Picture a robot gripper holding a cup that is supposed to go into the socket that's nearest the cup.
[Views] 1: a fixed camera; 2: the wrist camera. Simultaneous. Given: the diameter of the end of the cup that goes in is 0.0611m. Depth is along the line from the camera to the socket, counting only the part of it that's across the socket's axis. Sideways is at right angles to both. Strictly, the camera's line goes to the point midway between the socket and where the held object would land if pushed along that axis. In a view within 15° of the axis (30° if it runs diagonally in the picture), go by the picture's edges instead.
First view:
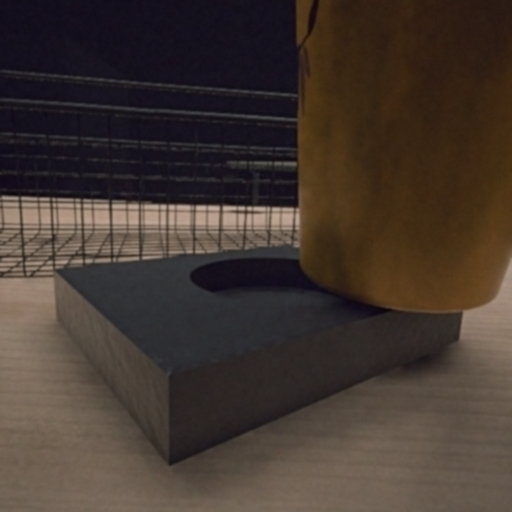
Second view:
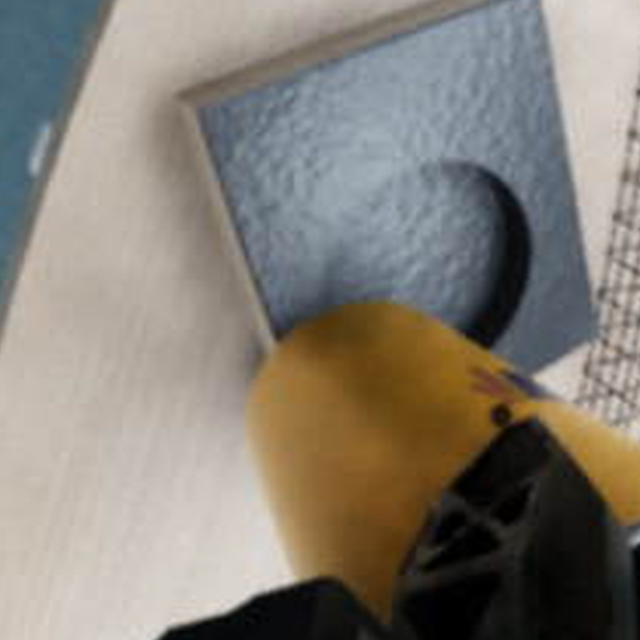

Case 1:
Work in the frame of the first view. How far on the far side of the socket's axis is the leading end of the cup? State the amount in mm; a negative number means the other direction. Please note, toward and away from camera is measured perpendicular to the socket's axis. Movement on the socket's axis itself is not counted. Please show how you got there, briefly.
The first view: leading end at (391, 277), socket at (279, 276)
The second view: leading end at (356, 406), socket at (432, 279)
Let g be the gap along the axis, d the offset away from the first view's camera, and s the offset to the right in the first view
s ≈ 36.7 mm
In the first view it looks 1.4 mm out along the axis: 0.97 g + 0.24 d - 0.03 s = 1.4
In the second view it looks 2.7 mm out along the axis: 0.62 g + 0.78 d + 0.1 s = 2.7
Solving: g = 3.6 mm, d = -4.1 mm
Final answer: -4.1

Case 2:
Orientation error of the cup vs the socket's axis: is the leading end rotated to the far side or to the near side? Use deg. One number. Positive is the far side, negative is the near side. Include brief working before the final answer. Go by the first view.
Leading end at (391, 277)
50 mm back along its center line: (417, 112)
If it were straight, that would be at (409, 113)
The difference has a component of 2.9 px to the near side
At about 0.76 px/mm, that's 2.9 / 0.76 = 3.8 mm
Its tail end leans asin(3.8 / 50) = 4° that way, so its leading end points to the far side
Final answer: 4

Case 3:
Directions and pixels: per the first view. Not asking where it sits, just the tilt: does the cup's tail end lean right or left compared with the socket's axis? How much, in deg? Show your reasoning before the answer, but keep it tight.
Leading end at (391, 277)
50 mm back along its center line: (417, 112)
If it were straight, that would be at (409, 113)
The difference has a component of 6.0 px right
At about 3.62 px/mm, that's 6.0 / 3.62 = 1.7 mm
Its tail end leans asin(1.7 / 50) = 2° that way, so its leading end points left
Final answer: 2 deg right

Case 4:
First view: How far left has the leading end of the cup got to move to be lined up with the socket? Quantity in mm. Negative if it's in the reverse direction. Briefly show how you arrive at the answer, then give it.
Leading end at (391, 277), socket at (279, 276)
Gap along the axis ≈ 3.8 mm
Pushed straight in, it lands at (390, 289)
Its miss has a component of 111.7 px right
Scale that way ≈ 3.04 px/mm
Offset = 111.7 / 3.04 = 36.7 mm
Final answer: 36.7
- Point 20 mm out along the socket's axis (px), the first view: (282, 218)
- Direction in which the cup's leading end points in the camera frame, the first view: [-0.05, 0.96, 0.28]
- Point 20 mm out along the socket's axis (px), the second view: (475, 309)
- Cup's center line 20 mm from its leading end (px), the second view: (388, 447)
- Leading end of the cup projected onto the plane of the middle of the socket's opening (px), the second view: (350, 399)
